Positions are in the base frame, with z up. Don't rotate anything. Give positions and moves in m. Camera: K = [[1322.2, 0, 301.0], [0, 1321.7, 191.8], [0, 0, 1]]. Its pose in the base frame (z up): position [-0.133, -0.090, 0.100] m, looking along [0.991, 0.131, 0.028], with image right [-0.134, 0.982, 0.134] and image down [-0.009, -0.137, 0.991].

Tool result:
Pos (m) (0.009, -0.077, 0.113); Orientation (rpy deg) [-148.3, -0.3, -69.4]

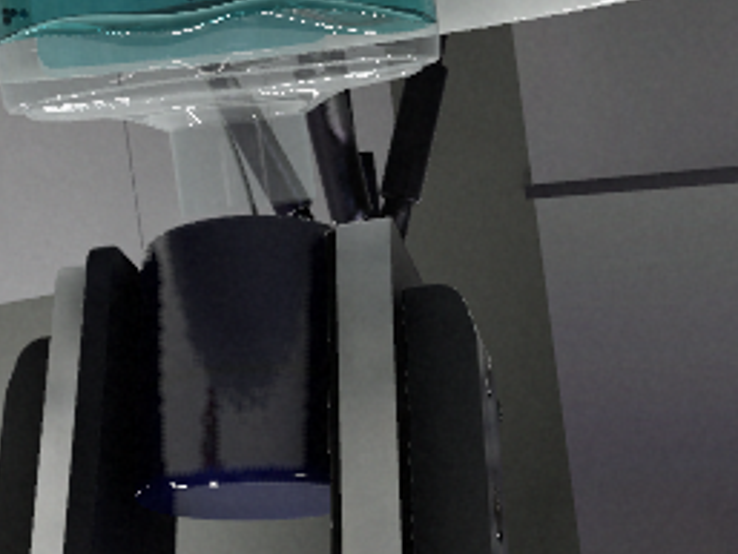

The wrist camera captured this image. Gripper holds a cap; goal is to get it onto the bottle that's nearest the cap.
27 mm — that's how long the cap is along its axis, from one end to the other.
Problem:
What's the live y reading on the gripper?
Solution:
-0.077
